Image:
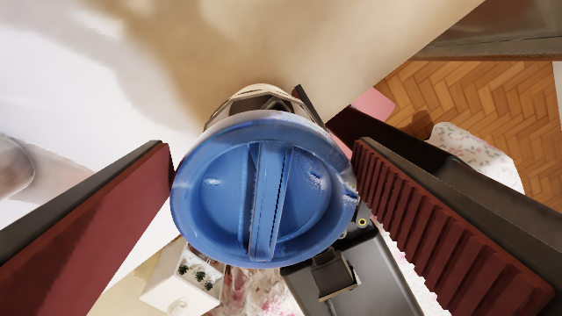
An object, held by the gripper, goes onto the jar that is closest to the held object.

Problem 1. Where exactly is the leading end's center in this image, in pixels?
(267, 189)
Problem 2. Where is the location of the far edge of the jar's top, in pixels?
(268, 210)
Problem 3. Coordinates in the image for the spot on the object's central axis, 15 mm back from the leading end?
(268, 208)
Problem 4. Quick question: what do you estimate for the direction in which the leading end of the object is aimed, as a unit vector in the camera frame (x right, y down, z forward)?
[-0.09, -0.47, 0.88]
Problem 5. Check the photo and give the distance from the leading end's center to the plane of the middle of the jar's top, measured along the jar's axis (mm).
18 mm
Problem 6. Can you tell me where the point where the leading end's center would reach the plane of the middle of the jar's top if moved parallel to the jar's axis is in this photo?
(266, 173)
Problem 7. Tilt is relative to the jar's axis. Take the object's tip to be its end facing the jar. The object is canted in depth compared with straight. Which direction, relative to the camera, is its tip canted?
Toward the camera
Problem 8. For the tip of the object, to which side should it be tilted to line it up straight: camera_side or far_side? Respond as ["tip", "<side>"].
["tip", "far_side"]
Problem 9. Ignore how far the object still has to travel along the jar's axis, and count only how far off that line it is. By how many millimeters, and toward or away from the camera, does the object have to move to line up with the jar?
10 mm toward the camera.
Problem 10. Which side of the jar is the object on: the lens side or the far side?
the far side
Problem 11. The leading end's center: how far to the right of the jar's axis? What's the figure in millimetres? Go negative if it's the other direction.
0
